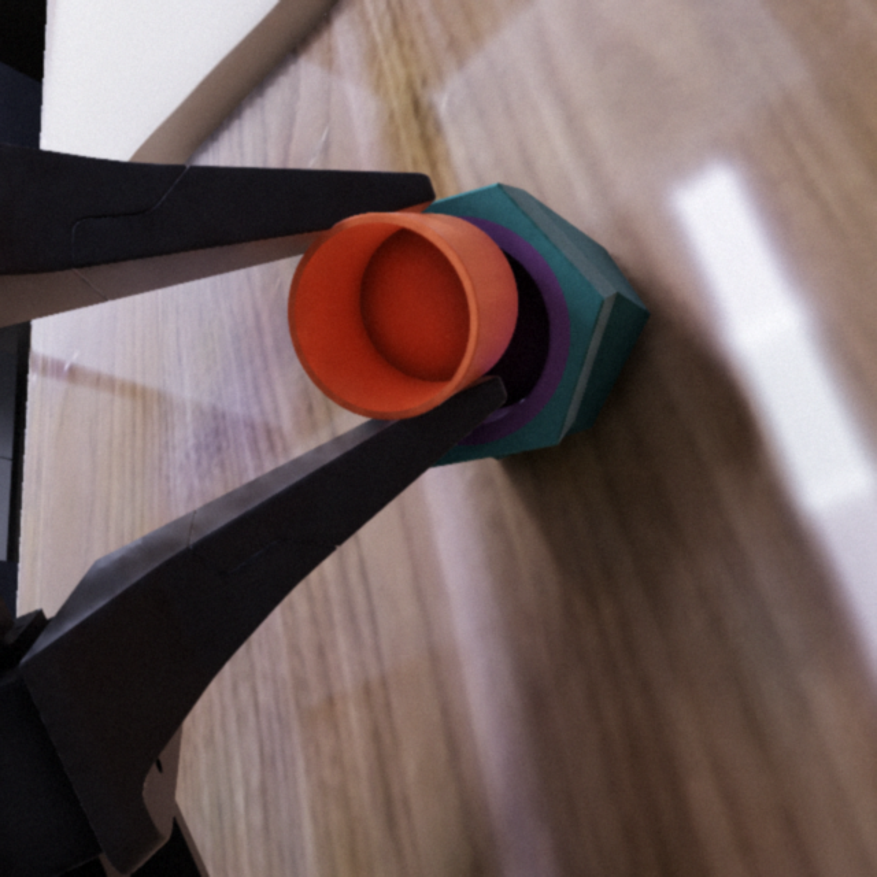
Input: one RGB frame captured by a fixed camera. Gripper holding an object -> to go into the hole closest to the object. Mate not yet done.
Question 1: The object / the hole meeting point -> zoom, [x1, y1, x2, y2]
[170, 0, 680, 510]
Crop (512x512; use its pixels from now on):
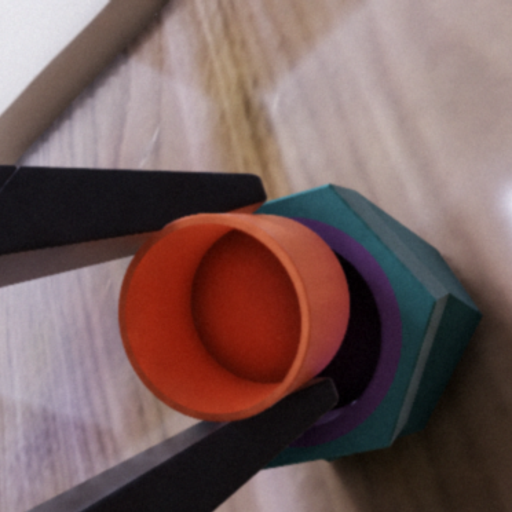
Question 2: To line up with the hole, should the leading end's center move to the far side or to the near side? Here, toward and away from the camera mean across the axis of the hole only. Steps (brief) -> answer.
Leading end at (267,303), hole at (286,335)
Gap along the axis ≈ 1.6 mm
Pushed straight in, it lands at (270,303)
Its miss has a component of 6.3 px to the far side
Scale that way ≈ 5.75 px/mm
Offset = 6.3 / 5.75 = 1.1 mm
So: Near side
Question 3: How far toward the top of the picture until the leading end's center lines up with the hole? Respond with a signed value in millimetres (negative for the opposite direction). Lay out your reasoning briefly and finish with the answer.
Leading end at (267,303), hole at (286,335)
Gap along the axis ≈ 1.6 mm
Pushed straight in, it lands at (270,303)
Its miss has a component of 35.9 px toward the top of the picture
Scale that way ≈ 6.05 px/mm
Offset = 35.9 / 6.05 = 5.9 mm
So: -5.9
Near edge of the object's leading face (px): (347,278)
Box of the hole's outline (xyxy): [197, 237, 381, 429]
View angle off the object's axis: 19°
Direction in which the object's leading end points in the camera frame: [0.31, -0.24, 0.92]
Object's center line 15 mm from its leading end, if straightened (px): (238,310)
